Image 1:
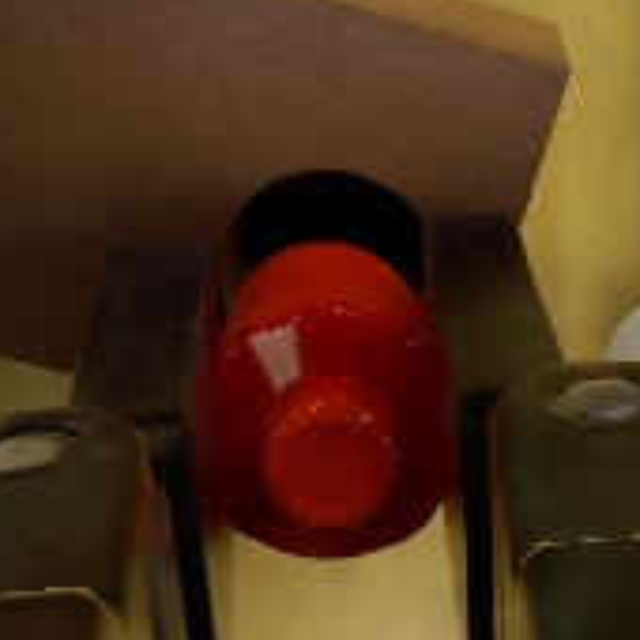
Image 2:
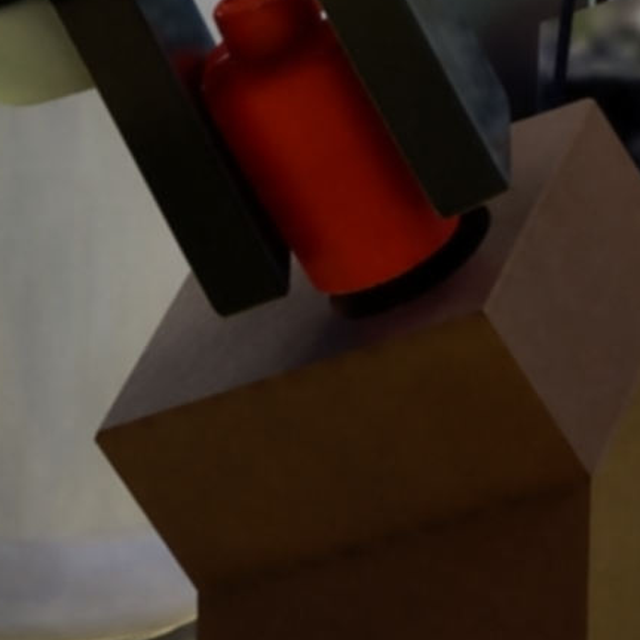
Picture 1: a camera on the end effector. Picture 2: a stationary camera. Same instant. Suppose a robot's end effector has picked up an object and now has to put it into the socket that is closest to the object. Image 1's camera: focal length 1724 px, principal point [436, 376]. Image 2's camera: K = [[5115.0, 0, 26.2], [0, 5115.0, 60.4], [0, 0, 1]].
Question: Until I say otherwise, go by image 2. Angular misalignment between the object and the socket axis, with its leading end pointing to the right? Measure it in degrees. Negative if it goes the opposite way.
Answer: -5
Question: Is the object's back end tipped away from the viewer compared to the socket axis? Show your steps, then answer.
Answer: If it were straight, the object would be seen about 68° from end-on
It's seen about 69° from end-on
Its back end leans 69 - 68 = 1° away from the viewer, so its leading end points toward the viewer
Final answer: yes
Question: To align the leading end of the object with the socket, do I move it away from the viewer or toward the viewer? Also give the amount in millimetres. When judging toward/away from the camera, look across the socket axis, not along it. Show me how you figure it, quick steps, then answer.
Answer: Image 2: leading end at [386, 249], socket at [409, 258]
Image 1: leading end at [324, 335], socket at [330, 277]
Let g be the gap along the axis, d the offset away from image 2's camera, and s the offset to the right in image 2
s ≈ -1.4 mm
In image 2 it looks 1.9 mm out along the axis: 0.92 g + 0.38 d = 1.9
In image 1 it looks 4.6 mm out along the axis: 0.32 g - 0.81 d - 0.48 s = 4.6
Solving: g = 3.5 mm, d = -3.5 mm
Final answer: 3.5 mm away
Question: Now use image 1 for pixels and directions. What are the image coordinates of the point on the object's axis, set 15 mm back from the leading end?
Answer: [327, 397]
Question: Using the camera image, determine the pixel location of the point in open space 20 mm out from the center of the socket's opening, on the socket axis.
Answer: [311, 368]
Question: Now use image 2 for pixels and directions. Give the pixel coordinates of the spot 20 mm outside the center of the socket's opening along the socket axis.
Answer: [302, 92]
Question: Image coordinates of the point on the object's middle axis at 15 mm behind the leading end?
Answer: [317, 115]
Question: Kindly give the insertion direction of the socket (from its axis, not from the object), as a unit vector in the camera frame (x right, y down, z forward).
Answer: [0.53, 0.79, 0.32]
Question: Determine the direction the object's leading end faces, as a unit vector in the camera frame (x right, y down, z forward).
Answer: [0.45, 0.85, 0.29]
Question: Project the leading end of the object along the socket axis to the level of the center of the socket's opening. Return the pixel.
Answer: [404, 278]
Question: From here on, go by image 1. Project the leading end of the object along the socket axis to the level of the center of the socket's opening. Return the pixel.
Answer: [327, 320]
